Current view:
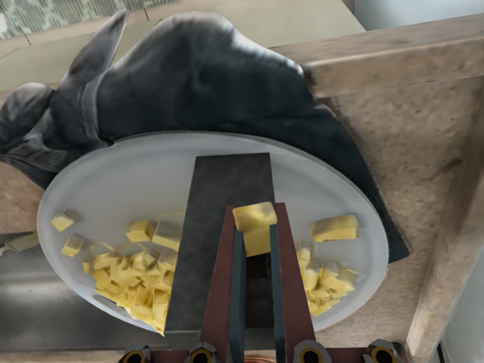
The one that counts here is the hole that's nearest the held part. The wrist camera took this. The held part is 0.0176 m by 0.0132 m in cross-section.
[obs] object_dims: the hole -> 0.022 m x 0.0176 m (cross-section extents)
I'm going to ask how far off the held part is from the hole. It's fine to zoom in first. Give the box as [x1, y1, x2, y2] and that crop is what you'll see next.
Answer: [190, 190, 330, 330]
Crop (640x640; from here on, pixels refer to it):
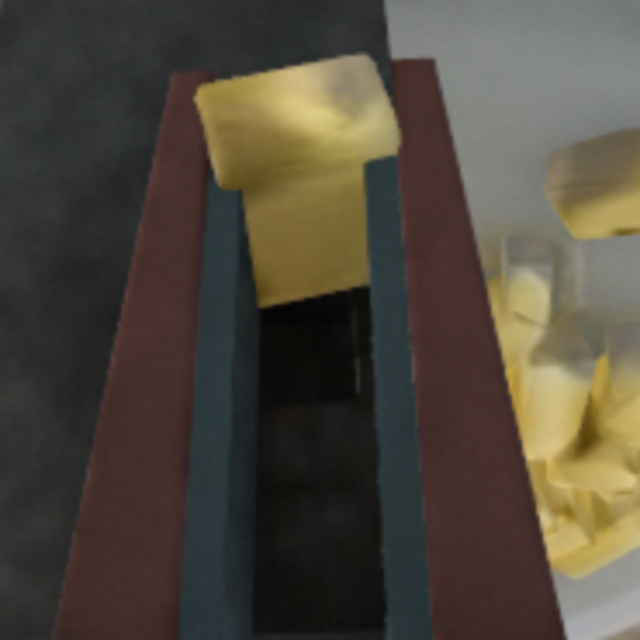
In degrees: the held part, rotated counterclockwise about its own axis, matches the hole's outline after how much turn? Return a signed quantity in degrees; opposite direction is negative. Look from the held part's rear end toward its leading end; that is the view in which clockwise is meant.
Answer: -12
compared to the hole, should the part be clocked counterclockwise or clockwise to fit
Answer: clockwise
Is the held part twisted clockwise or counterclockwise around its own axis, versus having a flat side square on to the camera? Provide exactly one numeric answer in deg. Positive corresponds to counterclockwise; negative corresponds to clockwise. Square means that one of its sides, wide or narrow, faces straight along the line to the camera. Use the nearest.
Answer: 12
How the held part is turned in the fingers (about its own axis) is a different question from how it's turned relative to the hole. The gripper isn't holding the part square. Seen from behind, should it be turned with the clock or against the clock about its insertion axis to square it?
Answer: It should be turned with the clock.
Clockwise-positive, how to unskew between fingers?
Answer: +14°
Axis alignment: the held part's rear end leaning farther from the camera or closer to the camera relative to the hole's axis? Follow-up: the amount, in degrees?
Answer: 0 degrees
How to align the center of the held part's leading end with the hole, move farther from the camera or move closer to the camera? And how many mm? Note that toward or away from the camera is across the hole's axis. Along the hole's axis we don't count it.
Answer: closer, 4.3 mm
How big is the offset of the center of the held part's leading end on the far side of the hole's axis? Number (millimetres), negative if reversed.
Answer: 4.3
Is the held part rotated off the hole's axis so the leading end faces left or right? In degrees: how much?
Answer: 0 degrees
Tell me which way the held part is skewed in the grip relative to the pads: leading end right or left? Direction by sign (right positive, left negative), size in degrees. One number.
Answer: -2
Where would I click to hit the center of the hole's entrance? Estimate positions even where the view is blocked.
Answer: (248, 330)
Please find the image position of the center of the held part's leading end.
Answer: (305, 246)
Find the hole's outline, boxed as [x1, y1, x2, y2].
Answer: [136, 256, 361, 410]
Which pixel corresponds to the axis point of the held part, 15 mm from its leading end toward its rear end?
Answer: (300, 146)
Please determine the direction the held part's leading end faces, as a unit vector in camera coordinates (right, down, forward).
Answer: [0.06, 0.76, 0.65]
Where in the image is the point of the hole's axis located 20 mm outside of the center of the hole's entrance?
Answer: (234, 202)
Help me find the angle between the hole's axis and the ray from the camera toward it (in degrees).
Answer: 36 degrees
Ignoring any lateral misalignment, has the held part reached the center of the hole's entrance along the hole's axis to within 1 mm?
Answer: no
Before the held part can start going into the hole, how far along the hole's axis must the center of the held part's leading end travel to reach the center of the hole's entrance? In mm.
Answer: 7.4 mm
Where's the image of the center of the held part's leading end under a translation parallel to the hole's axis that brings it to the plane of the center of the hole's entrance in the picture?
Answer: (307, 291)
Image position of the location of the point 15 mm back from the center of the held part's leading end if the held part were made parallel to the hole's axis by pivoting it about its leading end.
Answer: (299, 146)
